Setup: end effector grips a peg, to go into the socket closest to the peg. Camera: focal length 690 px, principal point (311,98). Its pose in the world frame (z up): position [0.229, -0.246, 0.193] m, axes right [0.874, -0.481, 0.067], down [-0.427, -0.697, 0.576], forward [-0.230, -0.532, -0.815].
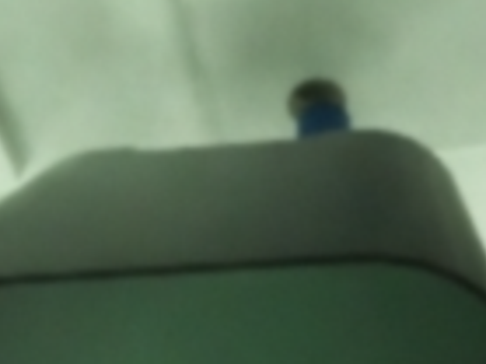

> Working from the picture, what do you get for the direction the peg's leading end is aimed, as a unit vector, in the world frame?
[0.11, 0.03, -0.99]
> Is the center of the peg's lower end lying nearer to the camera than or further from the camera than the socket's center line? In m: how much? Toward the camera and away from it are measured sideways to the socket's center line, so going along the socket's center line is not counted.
Further, 0.004 m
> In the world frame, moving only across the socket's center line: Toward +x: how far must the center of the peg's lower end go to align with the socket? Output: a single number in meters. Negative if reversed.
0.000
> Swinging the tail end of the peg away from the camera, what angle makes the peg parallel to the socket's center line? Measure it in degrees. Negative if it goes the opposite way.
-4.3
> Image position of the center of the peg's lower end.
(323,121)
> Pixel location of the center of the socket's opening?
(317,103)
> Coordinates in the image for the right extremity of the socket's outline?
(346,100)
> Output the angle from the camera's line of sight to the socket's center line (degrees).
36.0°
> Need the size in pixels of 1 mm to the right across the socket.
3.5
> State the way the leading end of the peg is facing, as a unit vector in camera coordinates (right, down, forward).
[0.02, -0.64, 0.77]
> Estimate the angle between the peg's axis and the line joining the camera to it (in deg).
42.0°
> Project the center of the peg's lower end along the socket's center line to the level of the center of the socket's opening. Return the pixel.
(322,115)
